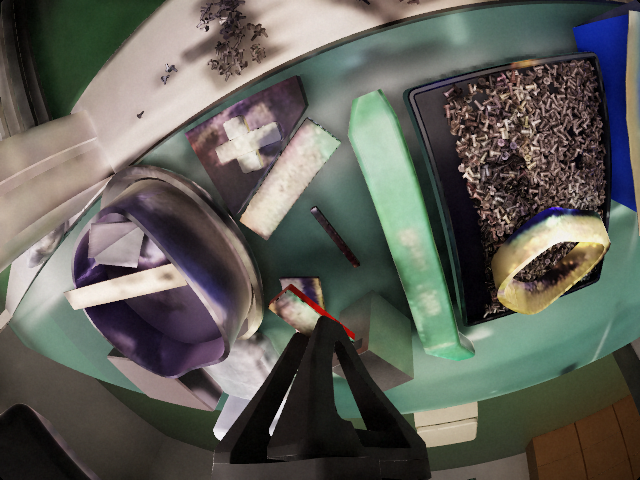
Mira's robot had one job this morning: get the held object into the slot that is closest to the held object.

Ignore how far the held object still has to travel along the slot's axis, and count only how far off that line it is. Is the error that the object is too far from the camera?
Yes

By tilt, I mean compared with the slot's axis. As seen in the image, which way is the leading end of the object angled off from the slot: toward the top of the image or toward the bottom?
bottom

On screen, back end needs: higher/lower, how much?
Lower, 2°
